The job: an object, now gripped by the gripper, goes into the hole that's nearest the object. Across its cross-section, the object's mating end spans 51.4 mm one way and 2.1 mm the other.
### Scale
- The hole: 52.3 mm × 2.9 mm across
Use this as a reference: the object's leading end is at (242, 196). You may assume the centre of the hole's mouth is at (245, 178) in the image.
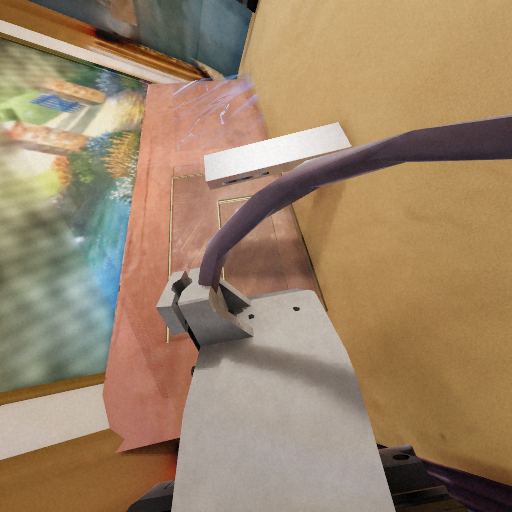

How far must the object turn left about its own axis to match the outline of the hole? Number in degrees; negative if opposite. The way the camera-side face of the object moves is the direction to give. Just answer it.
4
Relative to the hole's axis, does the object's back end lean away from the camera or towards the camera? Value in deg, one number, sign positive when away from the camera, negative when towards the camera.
2
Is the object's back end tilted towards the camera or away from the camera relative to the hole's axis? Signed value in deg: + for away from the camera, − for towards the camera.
2
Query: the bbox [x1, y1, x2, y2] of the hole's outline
[221, 171, 269, 185]
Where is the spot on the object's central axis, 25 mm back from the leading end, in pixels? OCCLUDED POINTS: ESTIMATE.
(245, 217)
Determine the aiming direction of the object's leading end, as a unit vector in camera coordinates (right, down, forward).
[-0.15, -0.92, 0.37]
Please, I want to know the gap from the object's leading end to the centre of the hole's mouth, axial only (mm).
22.4
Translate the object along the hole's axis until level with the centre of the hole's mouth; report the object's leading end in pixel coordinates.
(239, 180)
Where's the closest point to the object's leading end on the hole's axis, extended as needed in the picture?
(248, 194)
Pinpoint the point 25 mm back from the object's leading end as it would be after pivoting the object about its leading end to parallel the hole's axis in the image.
(245, 216)
